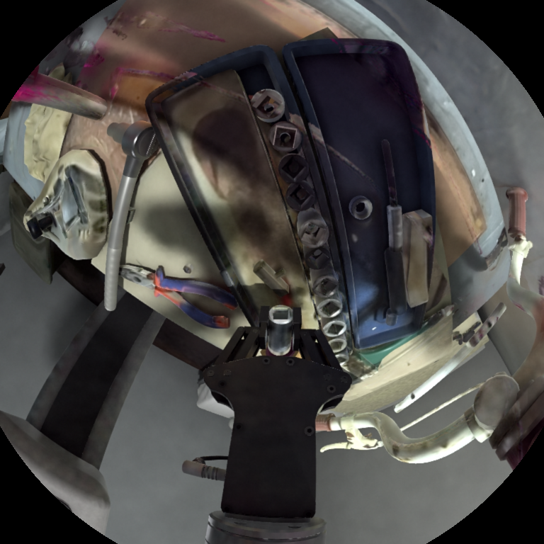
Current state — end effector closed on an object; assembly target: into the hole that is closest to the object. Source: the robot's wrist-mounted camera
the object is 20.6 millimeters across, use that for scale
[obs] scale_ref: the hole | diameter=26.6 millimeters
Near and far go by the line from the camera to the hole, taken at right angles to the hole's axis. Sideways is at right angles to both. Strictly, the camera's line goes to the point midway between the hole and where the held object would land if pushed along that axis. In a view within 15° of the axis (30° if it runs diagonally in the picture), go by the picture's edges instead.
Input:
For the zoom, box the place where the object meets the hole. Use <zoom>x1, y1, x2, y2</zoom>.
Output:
<zoom>220, 290, 320, 390</zoom>
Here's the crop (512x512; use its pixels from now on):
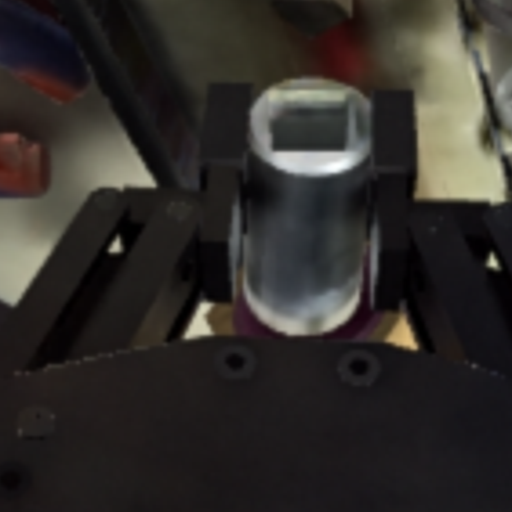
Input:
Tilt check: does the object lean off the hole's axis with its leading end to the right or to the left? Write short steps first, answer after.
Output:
Leading end at (302, 290)
30 mm back along its center line: (308, 184)
If it were straight, that would be at (238, 187)
The difference has a component of 61.1 px to the right
At about 6.15 px/mm, that's 61.1 / 6.15 = 9.9 mm
Its tail end leans asin(9.9 / 30) = 19° that way, so its leading end points to the left
So: left
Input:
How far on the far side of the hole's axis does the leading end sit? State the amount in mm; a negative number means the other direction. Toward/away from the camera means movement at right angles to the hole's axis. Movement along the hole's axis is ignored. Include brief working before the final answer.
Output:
Leading end at (302, 290), hole at (310, 300)
Gap along the axis ≈ 3.9 mm
Pushed straight in, it lands at (309, 302)
Its miss has a component of 0.6 px nearer to the camera
Scale that way ≈ 4.04 px/mm
Offset = 0.6 / 4.04 = 0.1 mm
So: -0.1
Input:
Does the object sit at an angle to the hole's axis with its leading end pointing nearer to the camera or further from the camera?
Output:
further
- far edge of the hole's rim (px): (283, 257)
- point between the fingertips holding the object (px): (311, 120)
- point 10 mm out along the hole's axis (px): (291, 270)
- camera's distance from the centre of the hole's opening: 20.6 cm
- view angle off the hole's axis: 41 deg
